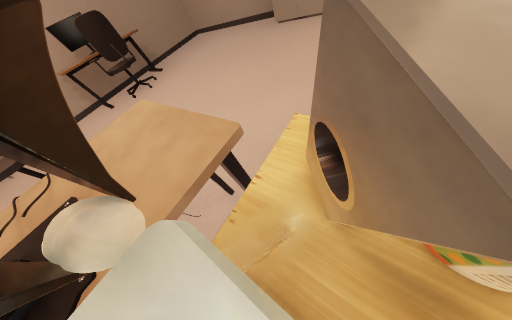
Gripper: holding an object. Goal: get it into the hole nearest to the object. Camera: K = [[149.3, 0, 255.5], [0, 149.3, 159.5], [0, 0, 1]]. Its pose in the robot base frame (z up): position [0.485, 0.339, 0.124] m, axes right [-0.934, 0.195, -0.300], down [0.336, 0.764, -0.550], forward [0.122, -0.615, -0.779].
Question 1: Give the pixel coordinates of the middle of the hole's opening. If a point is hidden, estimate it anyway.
(328, 161)
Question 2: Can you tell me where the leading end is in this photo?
(117, 243)
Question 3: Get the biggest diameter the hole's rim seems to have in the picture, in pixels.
84 px
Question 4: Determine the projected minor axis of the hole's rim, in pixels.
24 px
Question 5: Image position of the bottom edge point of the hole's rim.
(342, 202)
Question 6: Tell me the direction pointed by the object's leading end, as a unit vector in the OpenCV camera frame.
[0.85, 0.00, -0.52]
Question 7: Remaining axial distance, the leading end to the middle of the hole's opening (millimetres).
115.3 mm
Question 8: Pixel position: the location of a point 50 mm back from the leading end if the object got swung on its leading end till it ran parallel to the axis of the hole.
(51, 257)
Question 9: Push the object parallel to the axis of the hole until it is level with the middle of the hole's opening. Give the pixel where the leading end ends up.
(348, 194)
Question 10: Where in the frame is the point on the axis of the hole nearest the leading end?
(137, 209)
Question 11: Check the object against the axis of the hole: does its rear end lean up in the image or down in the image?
Up
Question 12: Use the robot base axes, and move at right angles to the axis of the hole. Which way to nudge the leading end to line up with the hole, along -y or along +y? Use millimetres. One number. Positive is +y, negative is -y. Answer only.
-19.1
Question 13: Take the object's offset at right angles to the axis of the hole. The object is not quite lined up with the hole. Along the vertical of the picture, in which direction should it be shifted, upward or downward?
Upward
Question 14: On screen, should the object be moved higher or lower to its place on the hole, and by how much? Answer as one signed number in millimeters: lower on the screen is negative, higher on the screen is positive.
+15.8 mm
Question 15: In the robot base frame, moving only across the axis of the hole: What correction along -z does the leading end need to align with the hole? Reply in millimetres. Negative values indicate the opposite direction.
3.8
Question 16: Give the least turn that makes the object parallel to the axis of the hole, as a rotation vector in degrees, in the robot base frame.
[-1, -9, 24]
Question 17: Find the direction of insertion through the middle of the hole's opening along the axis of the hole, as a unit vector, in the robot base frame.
[-1.00, 0.09, 0.00]
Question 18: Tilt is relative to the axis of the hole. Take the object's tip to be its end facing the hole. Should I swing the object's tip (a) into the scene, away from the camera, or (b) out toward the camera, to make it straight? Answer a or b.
a
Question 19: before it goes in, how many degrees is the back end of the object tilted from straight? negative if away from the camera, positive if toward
-19°
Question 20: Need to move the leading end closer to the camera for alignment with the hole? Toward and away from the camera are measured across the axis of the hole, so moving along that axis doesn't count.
No
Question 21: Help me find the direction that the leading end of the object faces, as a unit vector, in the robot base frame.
[-0.86, 0.48, 0.15]
